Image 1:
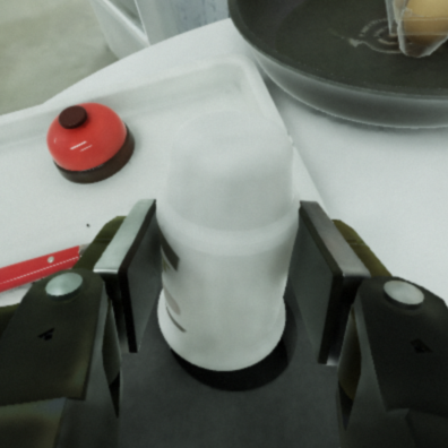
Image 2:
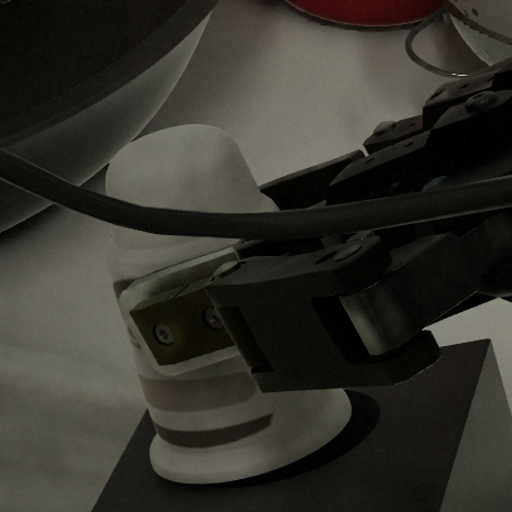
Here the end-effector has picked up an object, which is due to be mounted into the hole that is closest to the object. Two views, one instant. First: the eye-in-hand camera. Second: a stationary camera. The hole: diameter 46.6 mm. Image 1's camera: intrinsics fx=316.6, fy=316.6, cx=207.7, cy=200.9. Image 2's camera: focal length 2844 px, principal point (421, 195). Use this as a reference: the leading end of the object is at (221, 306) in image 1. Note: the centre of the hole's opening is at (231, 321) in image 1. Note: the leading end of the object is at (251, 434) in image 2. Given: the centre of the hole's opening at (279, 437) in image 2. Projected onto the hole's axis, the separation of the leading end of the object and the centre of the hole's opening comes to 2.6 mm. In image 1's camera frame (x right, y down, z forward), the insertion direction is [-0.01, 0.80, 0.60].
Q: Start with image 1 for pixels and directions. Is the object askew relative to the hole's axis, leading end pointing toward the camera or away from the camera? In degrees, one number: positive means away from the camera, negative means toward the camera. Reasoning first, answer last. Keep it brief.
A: Leading end at (221, 306)
50 mm back along its center line: (227, 196)
If it were straight, that would be at (227, 195)
The difference has a component of 0.9 px toward the camera
At about 2.15 px/mm, that's 0.9 / 2.15 = 0.4 mm
Its tail end leans asin(0.4 / 50) = 0° that way
=> 0
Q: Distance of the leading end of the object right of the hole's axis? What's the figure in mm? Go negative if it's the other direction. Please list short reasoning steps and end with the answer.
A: Leading end at (221, 306), hole at (231, 321)
Gap along the axis ≈ 2.6 mm
Pushed straight in, it lands at (221, 310)
Its miss has a component of 10.9 px left
Scale that way ≈ 2.74 px/mm
Offset = 10.9 / 2.74 = 4.0 mm
=> -4.0
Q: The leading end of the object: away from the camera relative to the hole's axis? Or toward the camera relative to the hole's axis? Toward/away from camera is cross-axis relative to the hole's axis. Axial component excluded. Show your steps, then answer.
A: Image 1: leading end at (221, 306), hole at (231, 321)
Image 2: leading end at (251, 434), hole at (279, 437)
Let g be the gap along the axis, d the offset away from image 1's camera, and s the offset to the right in image 1
s ≈ -4.0 mm
In image 1 it looks 4.8 mm out along the axis: 0.54 g + 0.84 d + 0.03 s = 4.8
In image 2 it looks 2.5 mm out along the axis: 0.92 g + 0.27 d + 0.27 s = 2.5
Solving: g = 2.7 mm, d = 4.1 mm
=> Away
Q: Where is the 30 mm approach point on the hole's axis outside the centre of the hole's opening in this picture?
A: (236, 264)
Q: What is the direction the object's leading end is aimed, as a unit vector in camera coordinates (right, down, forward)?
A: [-0.01, 0.80, 0.60]
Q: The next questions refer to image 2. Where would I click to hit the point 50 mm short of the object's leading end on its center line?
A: (190, 229)
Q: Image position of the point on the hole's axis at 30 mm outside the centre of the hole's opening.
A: (242, 316)
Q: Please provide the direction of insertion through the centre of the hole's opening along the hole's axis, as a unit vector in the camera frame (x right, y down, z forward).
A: [0.25, 0.91, 0.32]
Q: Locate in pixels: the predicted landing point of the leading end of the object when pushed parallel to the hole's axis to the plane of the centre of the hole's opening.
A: (254, 444)
